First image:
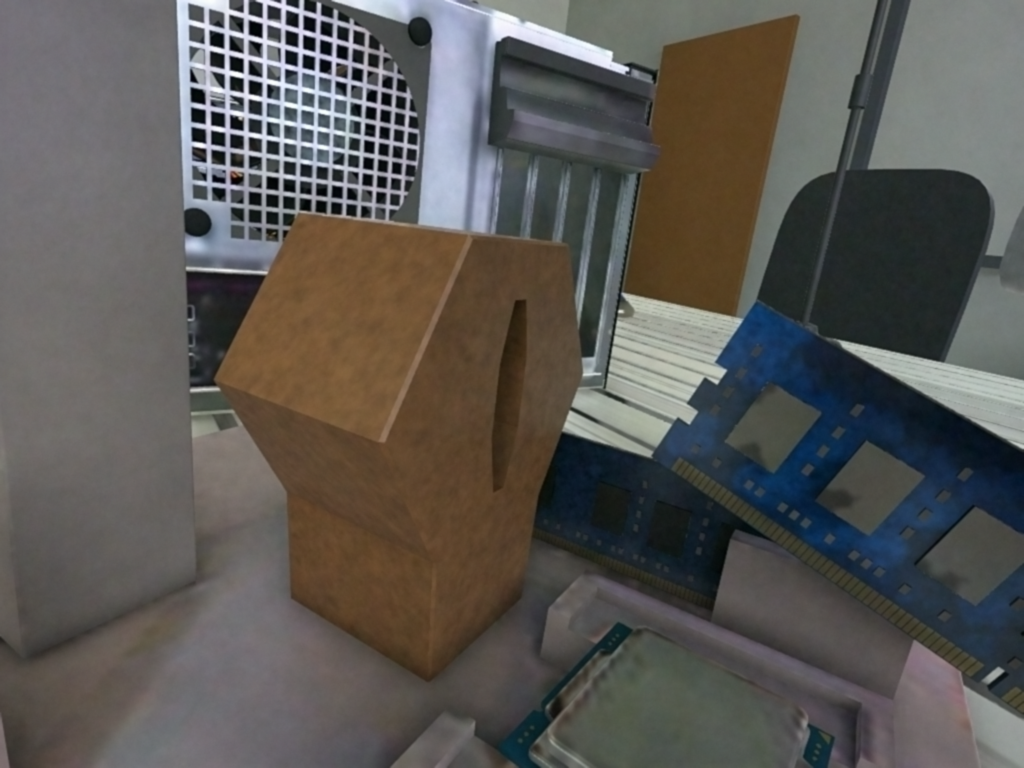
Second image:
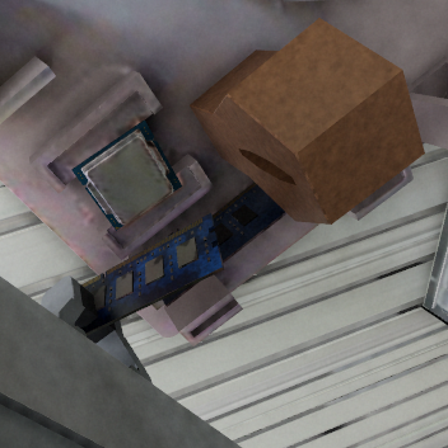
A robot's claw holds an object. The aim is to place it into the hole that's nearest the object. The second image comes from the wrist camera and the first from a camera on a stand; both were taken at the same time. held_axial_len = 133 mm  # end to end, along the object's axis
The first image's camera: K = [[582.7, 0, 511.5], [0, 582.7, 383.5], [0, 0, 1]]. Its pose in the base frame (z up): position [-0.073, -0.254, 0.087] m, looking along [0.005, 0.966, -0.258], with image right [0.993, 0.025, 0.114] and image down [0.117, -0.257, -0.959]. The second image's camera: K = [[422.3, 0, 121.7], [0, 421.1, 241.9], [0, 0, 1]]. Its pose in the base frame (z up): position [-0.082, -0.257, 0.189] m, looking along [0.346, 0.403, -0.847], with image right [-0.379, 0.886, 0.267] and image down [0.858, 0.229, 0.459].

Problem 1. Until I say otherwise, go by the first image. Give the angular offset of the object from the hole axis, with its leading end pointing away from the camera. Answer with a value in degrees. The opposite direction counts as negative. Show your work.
If it were straight, the object would be seen about 78° from end-on
It's seen about 87° from end-on
Its rear end leans 87 - 78 = 9° away from the camera, so its leading end points toward the camera
Answer: -9
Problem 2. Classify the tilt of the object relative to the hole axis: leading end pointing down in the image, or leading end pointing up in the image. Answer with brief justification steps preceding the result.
Leading end at (700, 382)
30 mm back along its center line: (884, 498)
If it were straight, that would be at (926, 434)
The difference has a component of 72.4 px down in the image
At about 7.25 px/mm, that's 72.4 / 7.25 = 10.0 mm
Its rear end leans asin(10.0 / 30) = 19° that way, so its leading end points up in the image
Answer: up
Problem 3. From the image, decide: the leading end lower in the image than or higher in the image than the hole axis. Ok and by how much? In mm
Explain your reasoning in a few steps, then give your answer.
Leading end at (700, 382), hole at (509, 399)
Gap along the axis ≈ 31.0 mm
Pushed straight in, it lands at (532, 343)
Its miss has a component of 59.2 px up in the image
Scale that way ≈ 5.5 px/mm
Offset = 59.2 / 5.5 = 10.8 mm
Answer: higher, 10.8 mm
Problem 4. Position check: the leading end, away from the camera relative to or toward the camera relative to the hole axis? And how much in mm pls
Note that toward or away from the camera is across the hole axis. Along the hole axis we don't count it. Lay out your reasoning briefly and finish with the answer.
The first image: leading end at (700, 382), hole at (509, 399)
The second image: leading end at (216, 239), hole at (264, 165)
Let g be the gap along the axis, d the offset away from the first image's camera, and s the offset downward in the first image
s ≈ -10.8 mm
In the first image it looks 28.4 mm out along the axis: 0.88 g + 0.48 d + 0.03 s = 28.4
In the second image it looks 10.4 mm across the axis (down is positive): 0.63 d - 0.78 s = 10.4
Solving: g = 30.9 mm, d = 3.1 mm
Answer: away, 3.1 mm
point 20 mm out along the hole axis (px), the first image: (612, 428)
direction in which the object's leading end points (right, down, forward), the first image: [-0.78, -0.55, 0.30]
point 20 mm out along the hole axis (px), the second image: (221, 199)
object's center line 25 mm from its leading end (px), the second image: (160, 268)
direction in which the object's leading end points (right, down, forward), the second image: [0.78, -0.45, -0.43]
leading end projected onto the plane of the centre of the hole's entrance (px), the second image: (285, 185)
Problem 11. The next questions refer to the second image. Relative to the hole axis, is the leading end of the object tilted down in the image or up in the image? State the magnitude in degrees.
down, 10°
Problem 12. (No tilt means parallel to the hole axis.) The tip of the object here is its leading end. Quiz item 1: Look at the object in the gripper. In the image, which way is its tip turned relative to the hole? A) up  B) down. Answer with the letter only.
B
